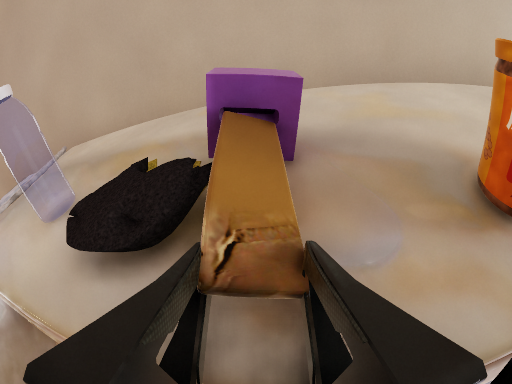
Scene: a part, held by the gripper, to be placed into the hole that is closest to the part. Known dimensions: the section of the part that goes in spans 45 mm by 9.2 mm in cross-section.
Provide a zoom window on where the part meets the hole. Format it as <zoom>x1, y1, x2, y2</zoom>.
<zoom>140, 70, 380, 310</zoom>
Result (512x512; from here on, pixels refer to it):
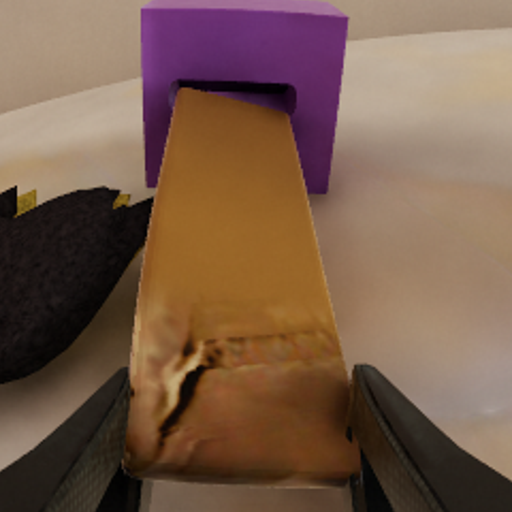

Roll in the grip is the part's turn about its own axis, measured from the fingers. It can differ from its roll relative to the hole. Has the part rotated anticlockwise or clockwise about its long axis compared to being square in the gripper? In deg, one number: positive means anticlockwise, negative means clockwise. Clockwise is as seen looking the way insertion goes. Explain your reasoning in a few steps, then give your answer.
Across its leading end, its midline runs from (177, 93) to (285, 120)
Square in the fingers, that would run from (176, 109) to (288, 105)
So it's rolled about 17° clockwise
Answer: -17

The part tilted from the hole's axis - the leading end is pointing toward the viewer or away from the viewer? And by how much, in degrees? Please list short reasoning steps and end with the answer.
Leading end at (232, 106)
50 mm back along its center line: (235, 175)
If it were straight, that would be at (230, 157)
The difference has a component of 17.7 px away from the viewer
At about 2.98 px/mm, that's 17.7 / 2.98 = 5.9 mm
Its rear end leans asin(5.9 / 50) = 7° that way, so its leading end points toward the viewer
Answer: Toward, 7°

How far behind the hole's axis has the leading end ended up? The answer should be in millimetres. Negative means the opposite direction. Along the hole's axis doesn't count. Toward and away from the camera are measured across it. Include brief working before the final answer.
Leading end at (232, 106), hole at (232, 98)
Gap along the axis ≈ 2.2 mm
Pushed straight in, it lands at (232, 105)
Its miss has a component of 7.0 px away from the viewer
Scale that way ≈ 2.41 px/mm
Offset = 7.0 / 2.41 = 2.9 mm
Answer: +2.9

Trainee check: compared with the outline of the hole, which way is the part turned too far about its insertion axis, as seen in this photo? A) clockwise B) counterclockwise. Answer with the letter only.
A

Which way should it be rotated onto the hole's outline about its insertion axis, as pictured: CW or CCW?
CCW

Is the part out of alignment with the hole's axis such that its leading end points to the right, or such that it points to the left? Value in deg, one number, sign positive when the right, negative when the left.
-2

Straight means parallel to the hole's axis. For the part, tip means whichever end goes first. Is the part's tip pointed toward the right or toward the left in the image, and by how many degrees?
Toward the left, 2°

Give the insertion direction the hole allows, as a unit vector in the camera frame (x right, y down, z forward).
[-0.02, -0.57, 0.82]

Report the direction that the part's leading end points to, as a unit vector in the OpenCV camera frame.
[-0.04, -0.67, 0.74]
